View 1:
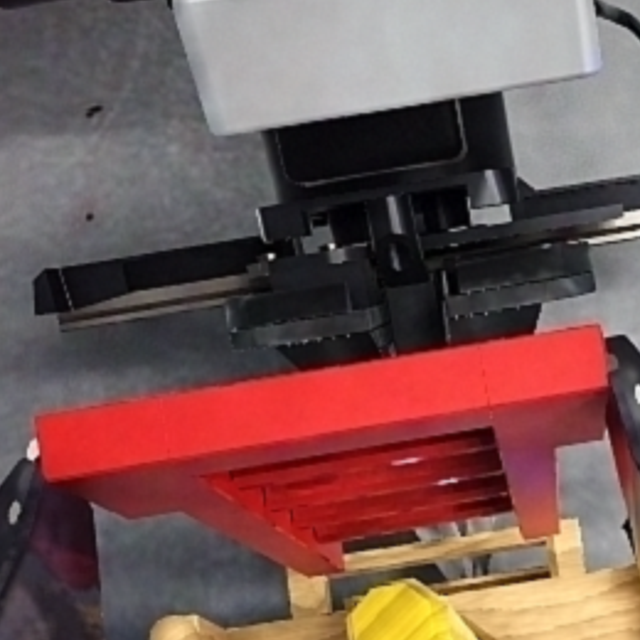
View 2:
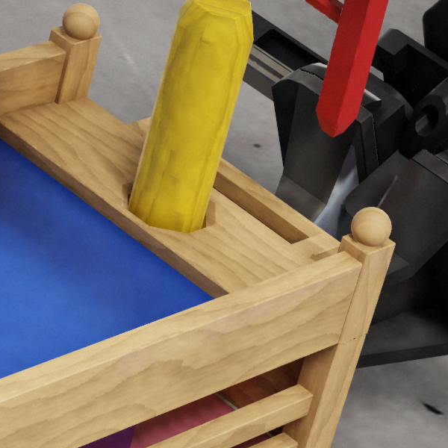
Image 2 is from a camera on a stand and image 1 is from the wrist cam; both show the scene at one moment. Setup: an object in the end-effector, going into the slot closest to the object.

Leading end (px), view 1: (434, 541)
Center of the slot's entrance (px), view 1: (435, 572)
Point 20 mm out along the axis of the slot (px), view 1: (417, 549)
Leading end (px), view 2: (270, 86)
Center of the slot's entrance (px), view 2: (229, 183)
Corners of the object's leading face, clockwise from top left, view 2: (196, 41), (211, 34), (346, 133), (332, 140)
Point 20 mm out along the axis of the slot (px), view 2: (250, 111)
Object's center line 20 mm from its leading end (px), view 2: (288, 15)
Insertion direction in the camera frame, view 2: [-0.22, 0.82, 0.53]
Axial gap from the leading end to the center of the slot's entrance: 30.1 mm
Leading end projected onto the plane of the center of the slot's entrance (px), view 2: (239, 195)
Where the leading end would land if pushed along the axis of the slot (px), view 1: (459, 576)
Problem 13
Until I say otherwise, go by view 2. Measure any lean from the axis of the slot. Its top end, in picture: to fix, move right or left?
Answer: right
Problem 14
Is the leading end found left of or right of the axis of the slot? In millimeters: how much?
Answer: Right, 3.0 mm
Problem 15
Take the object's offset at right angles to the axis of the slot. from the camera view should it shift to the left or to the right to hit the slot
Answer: to the left
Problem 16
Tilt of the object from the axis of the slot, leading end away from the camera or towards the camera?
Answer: Away
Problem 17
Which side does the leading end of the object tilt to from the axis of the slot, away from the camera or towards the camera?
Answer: Away
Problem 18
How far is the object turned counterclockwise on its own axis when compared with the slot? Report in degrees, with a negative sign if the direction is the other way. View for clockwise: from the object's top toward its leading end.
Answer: 1.2
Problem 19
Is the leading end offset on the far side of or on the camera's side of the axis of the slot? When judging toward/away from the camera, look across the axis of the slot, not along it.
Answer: Camera's side
